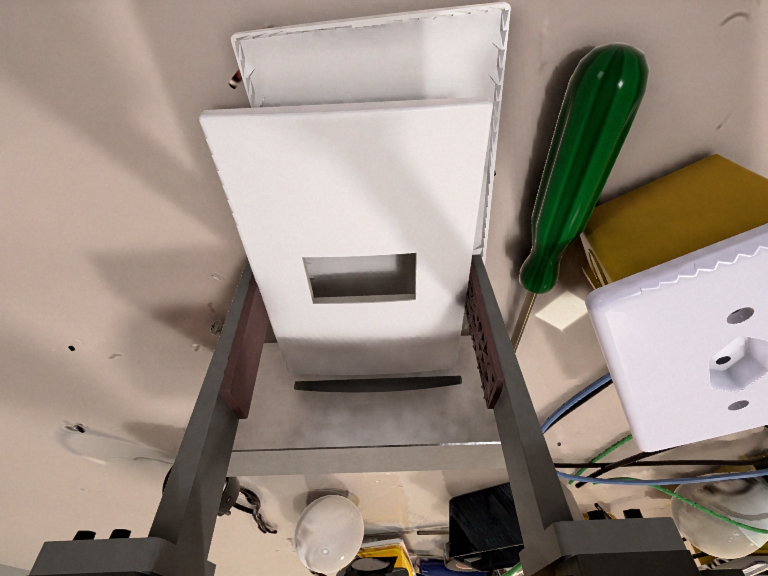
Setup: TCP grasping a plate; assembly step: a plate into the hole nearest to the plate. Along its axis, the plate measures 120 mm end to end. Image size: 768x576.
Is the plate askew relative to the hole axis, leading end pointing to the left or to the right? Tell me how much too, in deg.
0°
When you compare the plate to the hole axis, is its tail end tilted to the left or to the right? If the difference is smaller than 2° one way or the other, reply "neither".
neither
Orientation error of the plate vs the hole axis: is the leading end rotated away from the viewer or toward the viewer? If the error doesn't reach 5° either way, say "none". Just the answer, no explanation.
none
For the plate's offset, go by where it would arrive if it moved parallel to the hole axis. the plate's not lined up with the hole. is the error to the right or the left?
to the left
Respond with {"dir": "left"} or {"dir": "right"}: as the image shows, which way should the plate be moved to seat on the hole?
{"dir": "right"}
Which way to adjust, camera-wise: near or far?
Near.
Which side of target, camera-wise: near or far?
Far.
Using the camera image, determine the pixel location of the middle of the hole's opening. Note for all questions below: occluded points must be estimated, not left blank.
(377, 385)
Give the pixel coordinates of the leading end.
(372, 369)
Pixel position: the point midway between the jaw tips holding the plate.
(364, 278)
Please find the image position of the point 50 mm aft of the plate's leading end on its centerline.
(364, 294)
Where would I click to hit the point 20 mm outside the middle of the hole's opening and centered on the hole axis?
(375, 359)
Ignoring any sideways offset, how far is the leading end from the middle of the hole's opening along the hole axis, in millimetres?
7.6 mm
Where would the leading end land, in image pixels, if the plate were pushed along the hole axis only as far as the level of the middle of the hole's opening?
(373, 379)
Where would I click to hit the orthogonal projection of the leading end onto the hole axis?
(376, 375)
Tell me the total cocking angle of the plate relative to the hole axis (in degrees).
1°
